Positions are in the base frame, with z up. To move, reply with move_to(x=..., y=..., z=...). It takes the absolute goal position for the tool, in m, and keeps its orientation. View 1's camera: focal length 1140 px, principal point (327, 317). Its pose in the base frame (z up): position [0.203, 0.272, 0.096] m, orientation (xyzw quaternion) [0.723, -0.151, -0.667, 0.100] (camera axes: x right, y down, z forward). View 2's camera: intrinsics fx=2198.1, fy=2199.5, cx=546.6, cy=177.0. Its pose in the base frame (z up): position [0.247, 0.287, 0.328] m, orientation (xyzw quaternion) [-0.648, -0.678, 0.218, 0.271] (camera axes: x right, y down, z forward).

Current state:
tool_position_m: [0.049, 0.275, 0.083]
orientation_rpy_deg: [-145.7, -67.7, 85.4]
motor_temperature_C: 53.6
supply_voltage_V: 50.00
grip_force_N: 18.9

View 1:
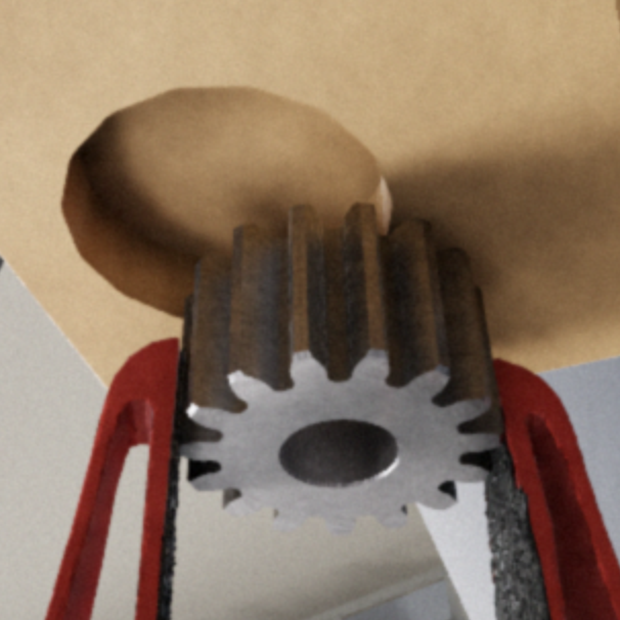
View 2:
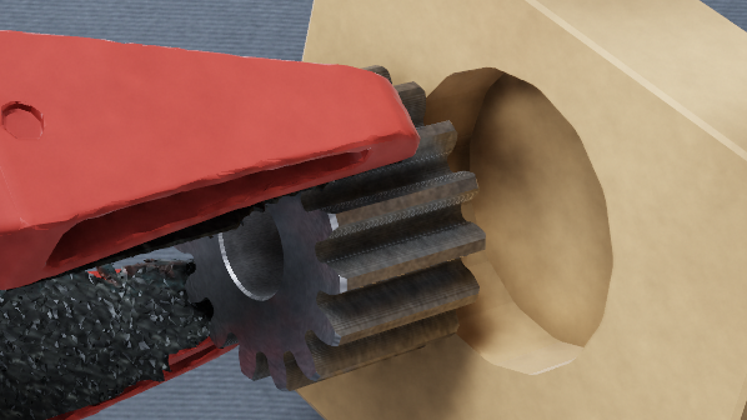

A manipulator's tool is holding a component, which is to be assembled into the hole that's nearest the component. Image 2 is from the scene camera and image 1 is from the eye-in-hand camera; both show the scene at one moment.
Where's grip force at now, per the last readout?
18.9 N

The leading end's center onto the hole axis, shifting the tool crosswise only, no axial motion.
move_to(x=0.060, y=0.288, z=0.094)
